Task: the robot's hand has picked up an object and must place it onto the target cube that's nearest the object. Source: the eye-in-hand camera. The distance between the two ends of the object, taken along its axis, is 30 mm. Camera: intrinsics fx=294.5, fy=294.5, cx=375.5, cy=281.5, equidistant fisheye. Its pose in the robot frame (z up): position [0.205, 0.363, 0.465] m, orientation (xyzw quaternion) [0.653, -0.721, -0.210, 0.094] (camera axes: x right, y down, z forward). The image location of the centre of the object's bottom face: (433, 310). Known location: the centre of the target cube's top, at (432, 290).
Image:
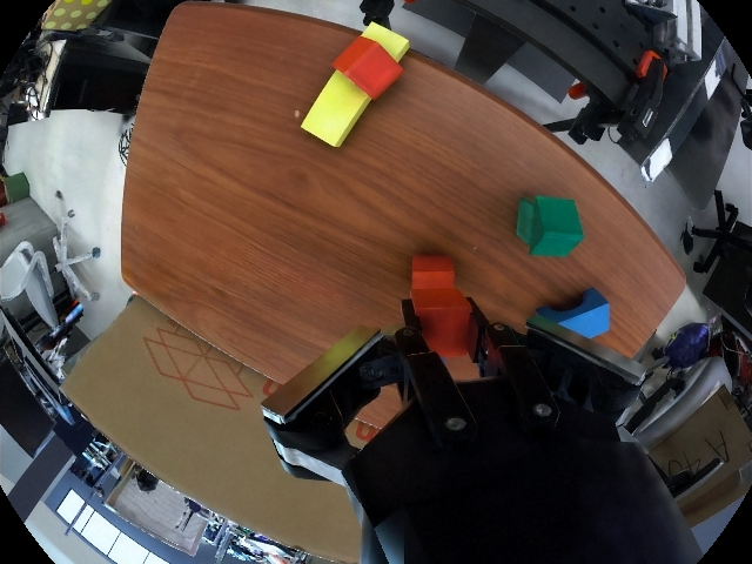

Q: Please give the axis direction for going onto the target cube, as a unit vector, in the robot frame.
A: [0.00, 0.00, -1.00]
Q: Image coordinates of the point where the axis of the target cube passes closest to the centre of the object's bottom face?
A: (433, 311)
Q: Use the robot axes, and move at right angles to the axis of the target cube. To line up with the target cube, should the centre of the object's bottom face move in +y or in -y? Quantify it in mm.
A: -y, 0.2 mm
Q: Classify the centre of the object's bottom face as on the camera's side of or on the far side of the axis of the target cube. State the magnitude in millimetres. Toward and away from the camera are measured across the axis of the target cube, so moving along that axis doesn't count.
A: Camera's side, 0.7 mm
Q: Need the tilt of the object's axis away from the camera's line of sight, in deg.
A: 25°
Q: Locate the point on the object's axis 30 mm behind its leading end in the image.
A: (443, 333)
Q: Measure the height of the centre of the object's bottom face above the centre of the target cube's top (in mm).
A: 28.1 mm
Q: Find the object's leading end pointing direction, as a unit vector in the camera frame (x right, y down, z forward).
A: [0.01, -0.29, 0.96]
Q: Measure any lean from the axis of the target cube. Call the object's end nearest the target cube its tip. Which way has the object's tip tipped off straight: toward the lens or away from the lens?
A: Away from the lens, by 8°.
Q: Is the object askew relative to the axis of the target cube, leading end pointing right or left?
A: Left
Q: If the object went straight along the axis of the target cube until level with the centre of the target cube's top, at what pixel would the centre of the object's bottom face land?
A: (432, 289)
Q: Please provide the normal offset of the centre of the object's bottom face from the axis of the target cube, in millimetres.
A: 0.7 mm
